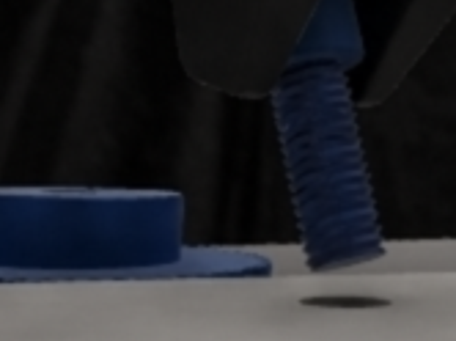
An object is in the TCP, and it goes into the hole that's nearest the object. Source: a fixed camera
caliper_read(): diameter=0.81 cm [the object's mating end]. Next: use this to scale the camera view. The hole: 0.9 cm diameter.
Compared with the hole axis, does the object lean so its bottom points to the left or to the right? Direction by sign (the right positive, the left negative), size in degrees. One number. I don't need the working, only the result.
14

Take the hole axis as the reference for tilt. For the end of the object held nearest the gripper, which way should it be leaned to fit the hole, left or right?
right

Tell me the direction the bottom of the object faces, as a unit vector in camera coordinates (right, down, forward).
[0.23, 0.93, -0.29]

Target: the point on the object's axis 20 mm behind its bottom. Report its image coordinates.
(306, 71)

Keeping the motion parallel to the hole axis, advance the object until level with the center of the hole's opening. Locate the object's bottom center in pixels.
(346, 300)

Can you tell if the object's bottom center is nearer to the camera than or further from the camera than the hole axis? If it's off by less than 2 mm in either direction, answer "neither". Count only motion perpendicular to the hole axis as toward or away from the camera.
neither

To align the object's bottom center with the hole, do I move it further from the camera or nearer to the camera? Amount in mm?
Nearer, 0.5 mm

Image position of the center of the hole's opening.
(345, 301)

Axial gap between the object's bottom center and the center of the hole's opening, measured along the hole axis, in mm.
3.6 mm

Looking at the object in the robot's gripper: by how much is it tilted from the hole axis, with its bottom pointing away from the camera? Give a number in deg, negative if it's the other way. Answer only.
-11

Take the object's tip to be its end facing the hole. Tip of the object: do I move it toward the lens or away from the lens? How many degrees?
Away from the lens, 11°

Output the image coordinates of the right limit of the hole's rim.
(391, 301)
